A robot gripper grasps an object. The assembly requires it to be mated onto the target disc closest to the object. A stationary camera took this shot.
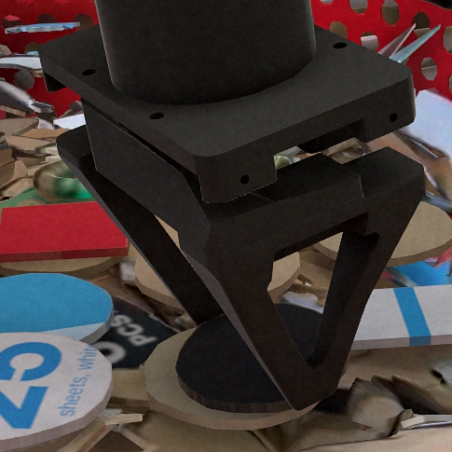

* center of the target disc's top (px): [238, 366]
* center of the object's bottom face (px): [263, 360]
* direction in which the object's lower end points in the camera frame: [0.12, 0.86, 0.50]
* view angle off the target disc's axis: 58 degrees
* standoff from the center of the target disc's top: 3.6 mm
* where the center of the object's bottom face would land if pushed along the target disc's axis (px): [263, 370]
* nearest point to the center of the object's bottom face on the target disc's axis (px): [238, 356]
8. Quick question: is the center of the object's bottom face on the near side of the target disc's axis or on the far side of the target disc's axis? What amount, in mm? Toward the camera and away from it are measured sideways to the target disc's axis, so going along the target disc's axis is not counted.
3.1 mm to the near side
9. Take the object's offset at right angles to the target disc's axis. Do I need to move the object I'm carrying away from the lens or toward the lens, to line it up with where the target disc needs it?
I need to move it away from the lens.
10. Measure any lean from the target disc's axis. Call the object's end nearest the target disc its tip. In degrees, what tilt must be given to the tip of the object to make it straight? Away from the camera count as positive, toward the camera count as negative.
-3°
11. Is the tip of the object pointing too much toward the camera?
No
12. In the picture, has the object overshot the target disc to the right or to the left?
It has overshot to the right.
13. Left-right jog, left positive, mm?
7.6 mm
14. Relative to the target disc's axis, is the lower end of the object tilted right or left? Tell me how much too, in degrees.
6 degrees right
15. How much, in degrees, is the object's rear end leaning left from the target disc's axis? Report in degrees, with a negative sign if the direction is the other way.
6
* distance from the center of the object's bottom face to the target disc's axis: 8.2 mm
